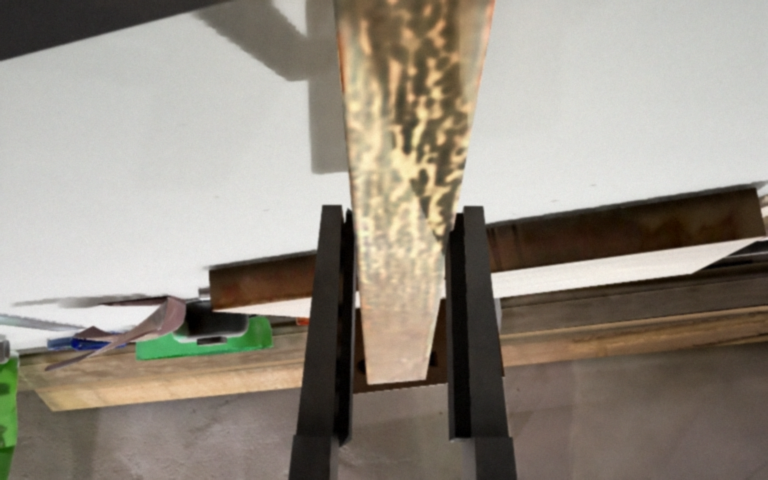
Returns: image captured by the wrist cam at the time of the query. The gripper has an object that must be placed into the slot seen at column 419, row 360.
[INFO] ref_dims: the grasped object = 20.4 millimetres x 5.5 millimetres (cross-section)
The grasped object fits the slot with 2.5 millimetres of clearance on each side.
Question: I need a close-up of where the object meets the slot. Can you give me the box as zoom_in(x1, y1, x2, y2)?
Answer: zoom_in(280, 250, 510, 480)
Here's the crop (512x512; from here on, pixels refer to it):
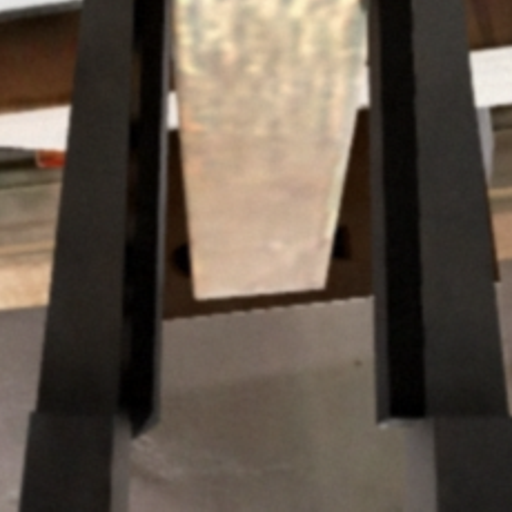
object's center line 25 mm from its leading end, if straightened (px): (259, 283)
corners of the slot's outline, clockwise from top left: (266, 234), (348, 225), (352, 259), (270, 268)
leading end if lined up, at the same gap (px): (369, 266)
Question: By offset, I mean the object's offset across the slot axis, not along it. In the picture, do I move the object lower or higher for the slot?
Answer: Move it higher in the picture.
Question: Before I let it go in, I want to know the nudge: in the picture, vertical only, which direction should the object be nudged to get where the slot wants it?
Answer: Up
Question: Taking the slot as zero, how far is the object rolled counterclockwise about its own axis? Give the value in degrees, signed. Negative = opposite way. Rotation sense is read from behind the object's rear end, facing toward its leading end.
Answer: -1.3
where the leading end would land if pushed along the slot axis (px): (253, 252)
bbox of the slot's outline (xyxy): [266, 225, 352, 268]
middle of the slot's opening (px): (309, 246)
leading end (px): (257, 277)
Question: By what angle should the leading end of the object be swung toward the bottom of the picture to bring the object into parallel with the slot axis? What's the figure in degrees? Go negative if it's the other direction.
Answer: -18.9
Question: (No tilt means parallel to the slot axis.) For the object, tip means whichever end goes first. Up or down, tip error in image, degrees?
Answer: Down 18.9°
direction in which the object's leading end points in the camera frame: [0.00, 0.48, 0.88]
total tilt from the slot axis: 18.9°
